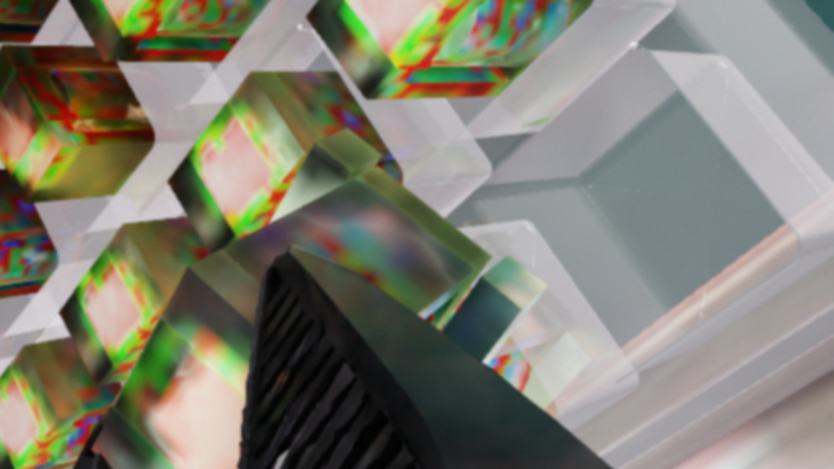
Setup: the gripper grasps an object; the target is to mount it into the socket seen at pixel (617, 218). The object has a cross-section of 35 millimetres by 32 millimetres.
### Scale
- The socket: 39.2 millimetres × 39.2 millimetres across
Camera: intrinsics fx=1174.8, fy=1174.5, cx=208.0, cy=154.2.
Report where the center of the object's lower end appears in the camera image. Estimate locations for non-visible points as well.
(405, 274)

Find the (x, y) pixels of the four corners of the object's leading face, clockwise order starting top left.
(365, 144), (536, 280), (444, 402), (290, 269)

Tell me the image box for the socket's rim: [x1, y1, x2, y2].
[463, 34, 811, 396]

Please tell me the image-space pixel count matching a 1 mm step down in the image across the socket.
6.5

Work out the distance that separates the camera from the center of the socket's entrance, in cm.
19.4 cm

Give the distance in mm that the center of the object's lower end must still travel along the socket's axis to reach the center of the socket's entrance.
31.8 mm

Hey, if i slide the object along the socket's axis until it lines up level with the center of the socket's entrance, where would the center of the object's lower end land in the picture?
(521, 251)

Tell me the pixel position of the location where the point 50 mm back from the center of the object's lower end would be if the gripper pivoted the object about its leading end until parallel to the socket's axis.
(147, 325)

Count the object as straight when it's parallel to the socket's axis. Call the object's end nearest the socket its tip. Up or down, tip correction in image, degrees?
Down 13°

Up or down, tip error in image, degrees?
Up 13°

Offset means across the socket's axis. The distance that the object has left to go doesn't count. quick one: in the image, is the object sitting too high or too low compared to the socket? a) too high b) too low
b

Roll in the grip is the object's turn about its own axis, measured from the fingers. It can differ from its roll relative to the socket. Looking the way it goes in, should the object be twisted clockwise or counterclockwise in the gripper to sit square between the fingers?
It should be twisted clockwise in the gripper.

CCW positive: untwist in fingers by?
-14°

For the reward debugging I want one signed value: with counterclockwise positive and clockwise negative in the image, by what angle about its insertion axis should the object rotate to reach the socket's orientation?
-12°

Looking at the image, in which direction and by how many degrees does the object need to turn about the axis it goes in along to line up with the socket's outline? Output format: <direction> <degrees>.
clockwise 12

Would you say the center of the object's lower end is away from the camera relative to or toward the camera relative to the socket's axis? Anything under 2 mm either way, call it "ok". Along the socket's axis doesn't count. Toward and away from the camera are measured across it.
Away

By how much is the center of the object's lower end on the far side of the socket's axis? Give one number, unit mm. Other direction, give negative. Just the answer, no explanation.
18.1

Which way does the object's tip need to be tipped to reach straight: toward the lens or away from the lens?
Toward the lens, by 7°.

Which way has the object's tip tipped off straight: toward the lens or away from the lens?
Away from the lens, by 7°.

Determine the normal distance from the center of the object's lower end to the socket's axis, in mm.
18.2 mm
